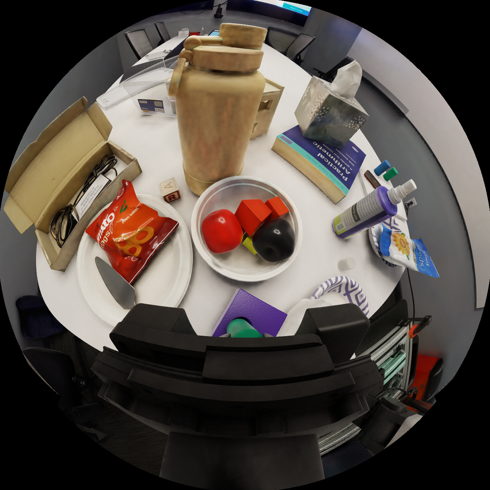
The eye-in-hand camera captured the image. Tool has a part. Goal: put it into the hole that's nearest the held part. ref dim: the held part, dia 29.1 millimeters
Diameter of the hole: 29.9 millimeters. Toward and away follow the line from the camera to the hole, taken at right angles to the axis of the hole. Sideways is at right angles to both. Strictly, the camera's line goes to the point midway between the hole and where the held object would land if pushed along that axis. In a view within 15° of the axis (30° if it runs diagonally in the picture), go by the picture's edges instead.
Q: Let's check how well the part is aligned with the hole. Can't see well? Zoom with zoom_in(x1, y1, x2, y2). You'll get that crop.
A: zoom_in(200, 280, 300, 380)
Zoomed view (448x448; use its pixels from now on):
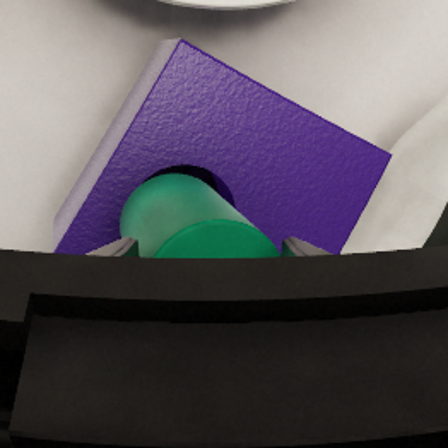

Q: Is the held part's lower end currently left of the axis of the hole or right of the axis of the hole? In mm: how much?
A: 3.4 mm left

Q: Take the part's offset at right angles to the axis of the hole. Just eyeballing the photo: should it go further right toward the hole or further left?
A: It should go further right.
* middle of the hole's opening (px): (182, 216)
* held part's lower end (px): (172, 223)
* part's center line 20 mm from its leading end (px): (184, 241)
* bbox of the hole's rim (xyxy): [128, 164, 235, 267]
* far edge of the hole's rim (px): (211, 258)
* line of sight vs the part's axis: 16°
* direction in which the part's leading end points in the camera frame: [-0.18, 0.26, 0.95]
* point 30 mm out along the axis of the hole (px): (201, 242)
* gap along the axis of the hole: 1.2 mm
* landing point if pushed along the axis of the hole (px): (172, 222)
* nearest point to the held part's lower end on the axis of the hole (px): (183, 217)
